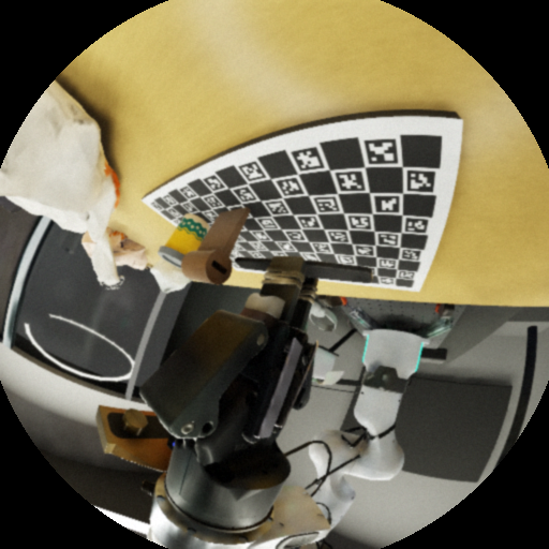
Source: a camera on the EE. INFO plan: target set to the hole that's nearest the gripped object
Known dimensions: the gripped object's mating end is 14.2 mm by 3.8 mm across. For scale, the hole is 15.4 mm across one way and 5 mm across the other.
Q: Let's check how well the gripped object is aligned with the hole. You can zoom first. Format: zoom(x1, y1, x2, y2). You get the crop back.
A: zoom(170, 210, 280, 320)
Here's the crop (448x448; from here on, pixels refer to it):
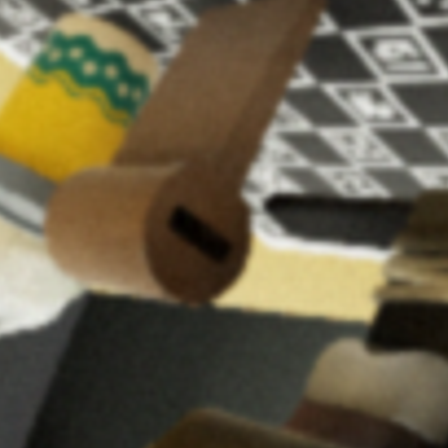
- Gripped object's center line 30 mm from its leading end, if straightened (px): (392, 223)
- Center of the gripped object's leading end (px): (278, 216)
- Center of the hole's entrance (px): (200, 235)
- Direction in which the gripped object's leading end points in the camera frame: [-0.79, -0.10, 0.61]
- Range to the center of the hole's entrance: 15.6 cm
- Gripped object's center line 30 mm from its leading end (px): (392, 226)
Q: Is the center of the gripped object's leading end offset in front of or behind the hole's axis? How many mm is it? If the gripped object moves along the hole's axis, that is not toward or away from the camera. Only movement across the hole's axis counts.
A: Behind, 17.9 mm
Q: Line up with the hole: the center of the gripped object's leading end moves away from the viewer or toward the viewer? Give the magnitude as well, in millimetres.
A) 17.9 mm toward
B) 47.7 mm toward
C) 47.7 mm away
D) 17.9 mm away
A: A
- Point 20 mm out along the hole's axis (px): (271, 242)
